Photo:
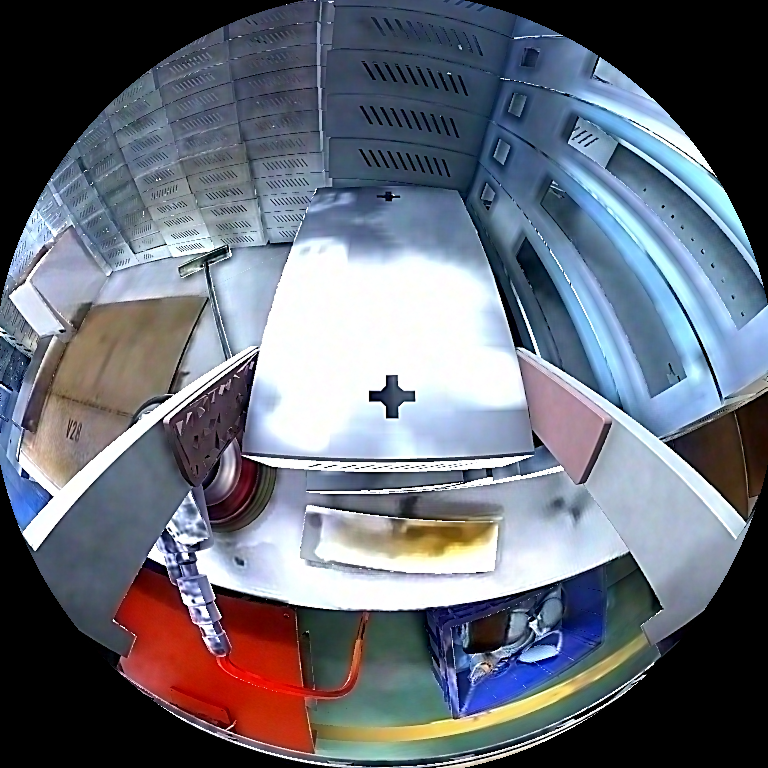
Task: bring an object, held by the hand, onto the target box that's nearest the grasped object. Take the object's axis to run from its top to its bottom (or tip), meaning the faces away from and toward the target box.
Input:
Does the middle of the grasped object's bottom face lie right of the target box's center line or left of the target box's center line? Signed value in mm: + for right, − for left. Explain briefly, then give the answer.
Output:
Bottom at [387, 301], target box at [379, 361]
Gap along the axis ≈ 52.9 mm
Pushed straight on, it lands at [379, 355]
Its miss has a component of 1.1 px left
Scale that way ≈ 1.51 px/mm
Offset = 1.1 / 1.51 = 0.7 mm
Answer: -0.7

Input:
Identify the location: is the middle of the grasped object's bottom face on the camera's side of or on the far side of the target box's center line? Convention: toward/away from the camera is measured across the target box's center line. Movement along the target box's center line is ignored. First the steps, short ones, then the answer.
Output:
Bottom at [387, 301], target box at [379, 361]
Gap along the axis ≈ 52.9 mm
Pushed straight on, it lands at [379, 355]
Its miss has a component of 5.9 px away from the camera
Scale that way ≈ 1.29 px/mm
Offset = 5.9 / 1.29 = 4.6 mm
Answer: far side

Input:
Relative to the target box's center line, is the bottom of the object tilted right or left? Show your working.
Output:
Bottom at [387, 301]
20 mm back along its center line: [387, 272]
If it were straight, that would be at [391, 272]
The difference has a component of 4.0 px left
At about 2.24 px/mm, that's 4.0 / 2.24 = 1.8 mm
Its top leans asin(1.8 / 20) = 5° that way, so its bottom points right
Answer: right

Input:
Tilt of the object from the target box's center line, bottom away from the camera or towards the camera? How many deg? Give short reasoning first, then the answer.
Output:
If it were straight, the object would be seen about 43° from end-on
It's seen about 42° from end-on
Its top leans 43 - 42 = 1° towards the camera, so its bottom points away from the camera
Answer: 1° away

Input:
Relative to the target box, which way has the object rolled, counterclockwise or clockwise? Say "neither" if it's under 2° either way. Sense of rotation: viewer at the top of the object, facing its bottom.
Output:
clockwise

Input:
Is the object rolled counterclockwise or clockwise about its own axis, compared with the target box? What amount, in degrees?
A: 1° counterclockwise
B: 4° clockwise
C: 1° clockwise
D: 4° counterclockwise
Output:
B
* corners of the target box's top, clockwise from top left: [318, 276], [428, 278], [464, 482], [304, 491]
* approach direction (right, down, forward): [-0.09, 0.42, 0.90]
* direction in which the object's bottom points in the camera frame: [0.00, 0.41, 0.91]
